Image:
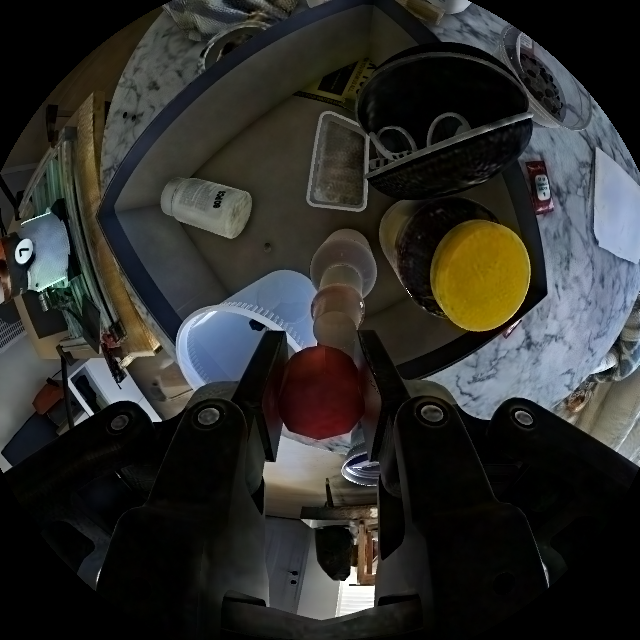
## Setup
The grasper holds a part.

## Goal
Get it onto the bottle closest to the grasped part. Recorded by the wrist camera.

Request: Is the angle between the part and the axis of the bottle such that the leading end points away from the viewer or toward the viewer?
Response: away
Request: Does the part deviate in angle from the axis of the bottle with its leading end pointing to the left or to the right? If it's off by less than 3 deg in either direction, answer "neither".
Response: left
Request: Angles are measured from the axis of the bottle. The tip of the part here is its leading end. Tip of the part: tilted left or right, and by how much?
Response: Left by 7°
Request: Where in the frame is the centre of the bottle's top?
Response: [334, 331]
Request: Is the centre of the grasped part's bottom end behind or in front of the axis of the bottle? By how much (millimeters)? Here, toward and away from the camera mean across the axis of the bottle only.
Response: 2 mm behind
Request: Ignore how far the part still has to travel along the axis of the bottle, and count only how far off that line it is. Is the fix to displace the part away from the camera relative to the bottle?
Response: No
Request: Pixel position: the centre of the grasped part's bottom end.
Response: [320, 379]
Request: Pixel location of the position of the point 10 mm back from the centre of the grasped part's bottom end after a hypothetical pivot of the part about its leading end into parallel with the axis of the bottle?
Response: [315, 402]
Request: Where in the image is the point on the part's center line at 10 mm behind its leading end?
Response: [320, 400]
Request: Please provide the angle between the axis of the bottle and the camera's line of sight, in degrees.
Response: 30
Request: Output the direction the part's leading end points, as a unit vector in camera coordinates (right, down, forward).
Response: [-0.01, -0.37, 0.93]
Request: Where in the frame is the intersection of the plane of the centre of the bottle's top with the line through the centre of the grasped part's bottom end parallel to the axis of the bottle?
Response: [329, 334]
